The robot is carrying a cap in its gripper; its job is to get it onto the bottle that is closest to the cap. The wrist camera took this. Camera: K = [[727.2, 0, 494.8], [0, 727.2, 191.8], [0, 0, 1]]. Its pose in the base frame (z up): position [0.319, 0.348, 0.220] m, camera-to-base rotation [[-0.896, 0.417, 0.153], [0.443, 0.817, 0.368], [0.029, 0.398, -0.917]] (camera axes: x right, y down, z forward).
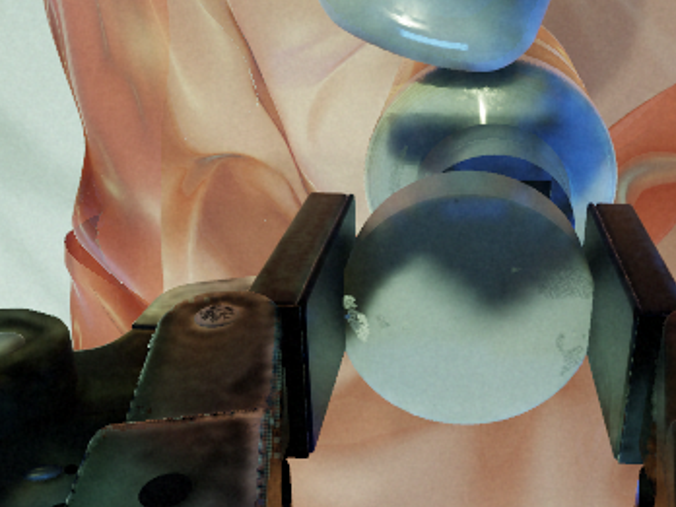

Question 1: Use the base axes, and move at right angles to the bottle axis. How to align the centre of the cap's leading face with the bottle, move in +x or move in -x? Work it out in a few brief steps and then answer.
Move right ≈ 4.8 mm, along [-0.90, 0.43, 0.00]
Move away from the camera ≈ 0.5 mm, along [0.43, 0.90, 0.00]
x: 4.8 × -0.9 + 0.5 × 0.43 = -4.1 mm
So: -x
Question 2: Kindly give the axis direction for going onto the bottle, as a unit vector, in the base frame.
[0.00, 0.00, -1.00]
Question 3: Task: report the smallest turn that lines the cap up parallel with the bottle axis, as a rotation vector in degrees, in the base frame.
[-3, 2, 0]
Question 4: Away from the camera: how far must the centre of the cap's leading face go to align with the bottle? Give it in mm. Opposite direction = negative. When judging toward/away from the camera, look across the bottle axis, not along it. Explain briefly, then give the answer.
Leading end at (468, 283), bottle at (493, 230)
Gap along the axis ≈ 20.3 mm
Pushed straight on, it lands at (468, 229)
Its miss has a component of 2.3 px towards the camera
Scale that way ≈ 4.7 px/mm
Offset = 2.3 / 4.7 = 0.5 mm
So: 0.5
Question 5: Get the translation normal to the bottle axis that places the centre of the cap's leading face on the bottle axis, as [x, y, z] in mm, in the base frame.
[-4.1, 2.5, 0.0]
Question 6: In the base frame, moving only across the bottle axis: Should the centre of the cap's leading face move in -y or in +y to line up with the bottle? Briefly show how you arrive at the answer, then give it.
Move right ≈ 4.8 mm, along [-0.90, 0.43, 0.00]
Move away from the camera ≈ 0.5 mm, along [0.43, 0.90, 0.00]
y: 4.8 × 0.43 + 0.5 × 0.9 = 2.5 mm
So: +y
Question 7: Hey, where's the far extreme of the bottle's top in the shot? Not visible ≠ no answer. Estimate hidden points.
(495, 301)
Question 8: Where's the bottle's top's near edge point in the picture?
(492, 153)
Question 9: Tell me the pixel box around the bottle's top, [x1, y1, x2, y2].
[411, 154, 575, 301]
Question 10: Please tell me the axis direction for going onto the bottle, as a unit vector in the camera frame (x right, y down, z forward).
[-0.03, -0.40, 0.92]
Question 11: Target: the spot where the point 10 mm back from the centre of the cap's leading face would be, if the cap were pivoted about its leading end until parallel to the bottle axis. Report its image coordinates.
(467, 317)
